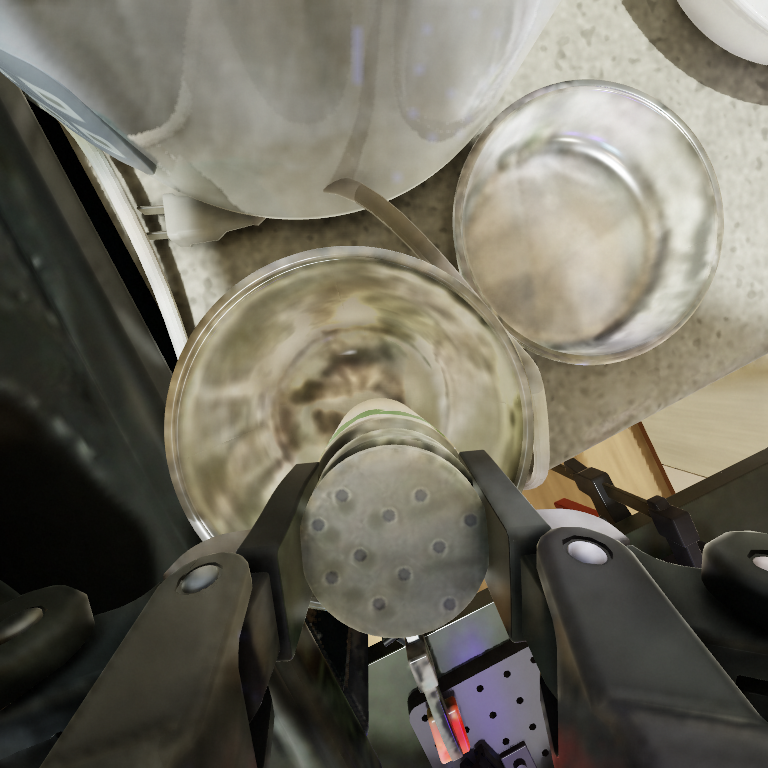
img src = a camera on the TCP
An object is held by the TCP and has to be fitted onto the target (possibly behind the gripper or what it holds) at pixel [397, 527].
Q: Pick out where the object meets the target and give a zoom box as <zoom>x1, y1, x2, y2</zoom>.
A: <zoom>190, 290, 550, 650</zoom>
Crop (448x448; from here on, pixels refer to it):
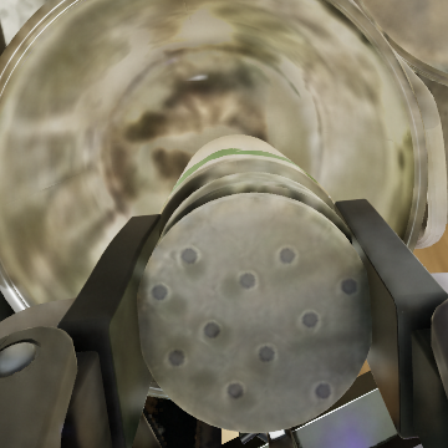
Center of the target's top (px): [257, 295]
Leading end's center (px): [254, 302]
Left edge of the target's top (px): [144, 319]
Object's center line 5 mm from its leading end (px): [255, 318]
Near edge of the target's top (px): [237, 184]
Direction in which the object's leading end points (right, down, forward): [0.00, -0.03, 1.00]
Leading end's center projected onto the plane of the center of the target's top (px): [252, 295]
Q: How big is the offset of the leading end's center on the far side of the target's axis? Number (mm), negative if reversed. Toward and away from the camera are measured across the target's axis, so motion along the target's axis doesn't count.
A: 0
